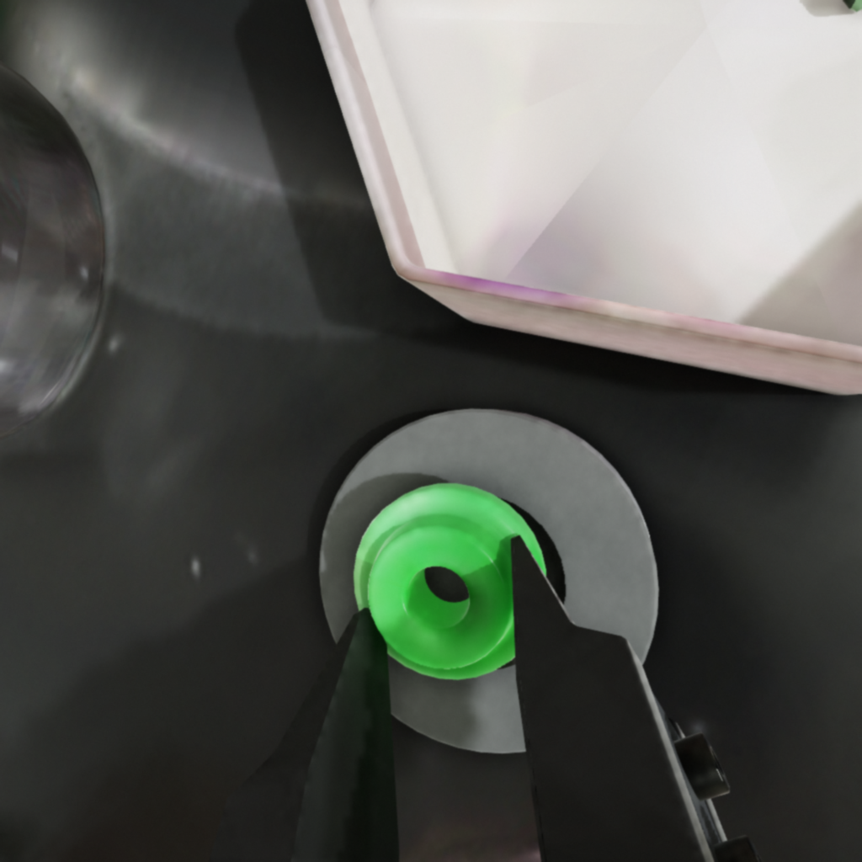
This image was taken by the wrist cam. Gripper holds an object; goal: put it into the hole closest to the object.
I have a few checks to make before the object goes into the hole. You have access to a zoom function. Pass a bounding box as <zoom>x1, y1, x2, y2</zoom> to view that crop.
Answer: <zoom>260, 290, 690, 720</zoom>
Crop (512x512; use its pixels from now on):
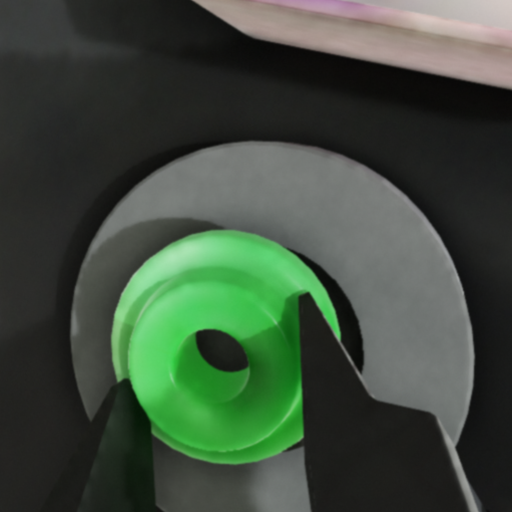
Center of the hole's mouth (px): (255, 347)
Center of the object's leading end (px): (228, 339)
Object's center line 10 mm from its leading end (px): (214, 360)
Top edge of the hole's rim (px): (256, 241)
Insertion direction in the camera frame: [0.29, -0.02, 0.96]
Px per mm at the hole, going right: 5.9
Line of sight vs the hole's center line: 19.2°
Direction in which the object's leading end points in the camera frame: [0.22, -0.07, 0.97]
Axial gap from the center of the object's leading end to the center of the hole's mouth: 14 mm
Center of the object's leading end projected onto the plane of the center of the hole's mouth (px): (249, 318)
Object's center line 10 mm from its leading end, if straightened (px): (209, 356)
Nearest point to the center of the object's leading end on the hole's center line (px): (235, 371)
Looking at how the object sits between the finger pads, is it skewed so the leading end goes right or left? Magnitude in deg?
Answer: 0.0°
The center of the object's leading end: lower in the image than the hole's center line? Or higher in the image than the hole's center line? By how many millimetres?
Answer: 5 mm higher
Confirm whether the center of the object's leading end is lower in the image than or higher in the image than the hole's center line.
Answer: Higher
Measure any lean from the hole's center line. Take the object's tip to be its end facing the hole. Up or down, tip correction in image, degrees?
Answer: Down 2.9°
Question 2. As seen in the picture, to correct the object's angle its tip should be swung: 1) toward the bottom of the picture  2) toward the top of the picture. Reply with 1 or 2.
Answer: 1
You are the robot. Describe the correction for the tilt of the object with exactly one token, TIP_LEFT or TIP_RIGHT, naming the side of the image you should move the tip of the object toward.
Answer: TIP_RIGHT
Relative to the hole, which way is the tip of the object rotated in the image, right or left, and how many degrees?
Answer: Left, 4.0 degrees
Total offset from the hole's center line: 5 mm
